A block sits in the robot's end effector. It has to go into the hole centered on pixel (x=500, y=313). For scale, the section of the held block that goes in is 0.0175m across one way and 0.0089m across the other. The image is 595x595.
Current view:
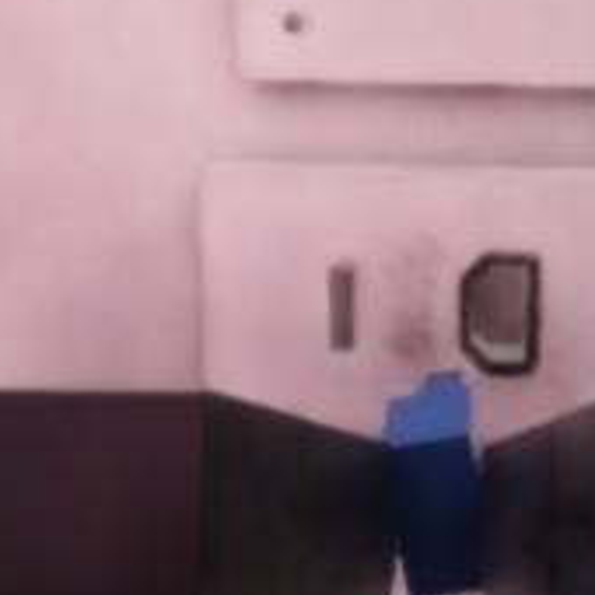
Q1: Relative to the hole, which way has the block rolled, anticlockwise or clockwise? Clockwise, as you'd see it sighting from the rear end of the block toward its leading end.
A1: anticlockwise
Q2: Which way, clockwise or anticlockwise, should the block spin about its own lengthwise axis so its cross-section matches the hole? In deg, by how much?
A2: clockwise, 11°
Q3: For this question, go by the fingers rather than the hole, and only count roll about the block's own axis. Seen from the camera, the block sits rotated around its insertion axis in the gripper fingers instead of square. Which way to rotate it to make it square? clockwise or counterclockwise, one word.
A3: clockwise
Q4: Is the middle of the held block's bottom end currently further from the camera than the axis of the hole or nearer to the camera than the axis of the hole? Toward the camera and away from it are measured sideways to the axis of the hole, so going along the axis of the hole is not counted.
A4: further
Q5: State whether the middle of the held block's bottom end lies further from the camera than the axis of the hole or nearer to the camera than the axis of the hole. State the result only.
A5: further
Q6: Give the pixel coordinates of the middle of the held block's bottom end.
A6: (444, 427)
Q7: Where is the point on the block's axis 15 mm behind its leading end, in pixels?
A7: (441, 477)
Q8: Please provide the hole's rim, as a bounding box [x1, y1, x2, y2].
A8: [473, 264, 527, 362]
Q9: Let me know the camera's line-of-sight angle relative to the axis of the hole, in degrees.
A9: 20°
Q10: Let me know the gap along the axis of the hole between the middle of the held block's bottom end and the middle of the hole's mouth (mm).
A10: 22.1 mm
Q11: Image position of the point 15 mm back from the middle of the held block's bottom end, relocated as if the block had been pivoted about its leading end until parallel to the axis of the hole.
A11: (441, 479)
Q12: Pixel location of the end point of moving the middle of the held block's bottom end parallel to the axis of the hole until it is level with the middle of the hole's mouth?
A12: (447, 369)
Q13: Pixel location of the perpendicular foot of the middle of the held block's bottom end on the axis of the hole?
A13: (505, 362)
